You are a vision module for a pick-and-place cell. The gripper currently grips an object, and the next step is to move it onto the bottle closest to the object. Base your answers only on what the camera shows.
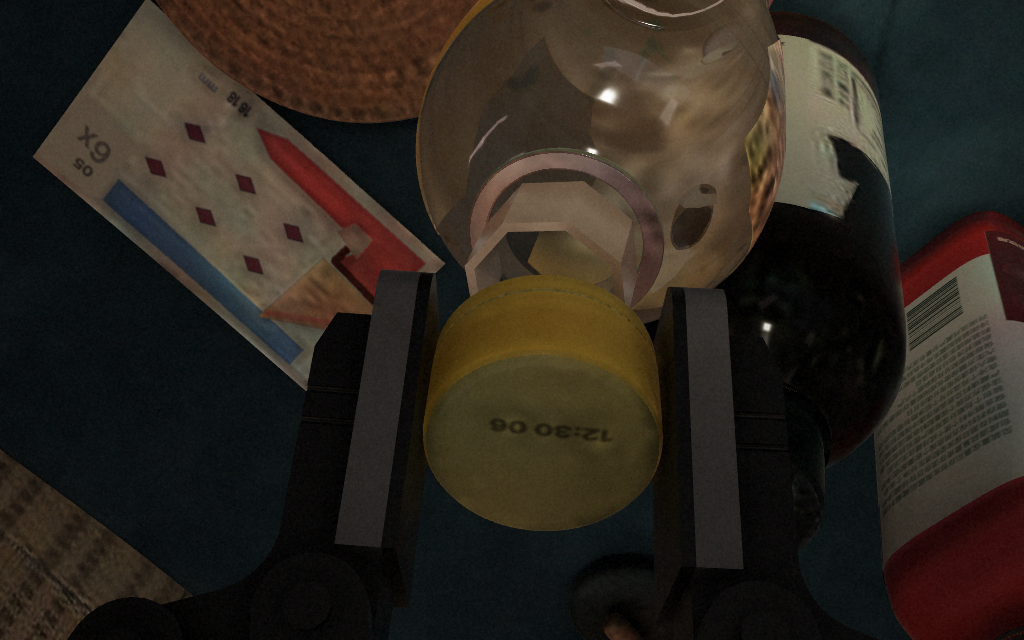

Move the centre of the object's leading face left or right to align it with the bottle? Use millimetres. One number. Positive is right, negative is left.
-3.3
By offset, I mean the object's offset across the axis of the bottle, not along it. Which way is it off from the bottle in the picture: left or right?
Right
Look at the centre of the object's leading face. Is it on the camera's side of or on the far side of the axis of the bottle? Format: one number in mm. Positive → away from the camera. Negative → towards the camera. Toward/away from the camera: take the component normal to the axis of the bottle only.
1.1
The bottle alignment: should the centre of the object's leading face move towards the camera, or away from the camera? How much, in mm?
1.1 mm towards
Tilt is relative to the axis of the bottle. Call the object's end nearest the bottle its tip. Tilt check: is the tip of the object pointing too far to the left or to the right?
left
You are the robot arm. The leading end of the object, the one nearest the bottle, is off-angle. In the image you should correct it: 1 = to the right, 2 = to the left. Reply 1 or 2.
1
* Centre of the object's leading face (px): (544, 366)
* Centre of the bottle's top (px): (545, 293)
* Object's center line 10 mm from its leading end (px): (542, 413)
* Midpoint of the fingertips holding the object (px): (546, 356)
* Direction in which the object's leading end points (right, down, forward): [0.05, -0.57, 0.82]
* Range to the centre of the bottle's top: 16.4 cm
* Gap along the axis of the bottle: 15.4 mm
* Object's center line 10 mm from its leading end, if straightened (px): (530, 410)
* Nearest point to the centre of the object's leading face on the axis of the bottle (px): (524, 352)
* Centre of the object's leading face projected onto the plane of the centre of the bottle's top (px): (564, 306)
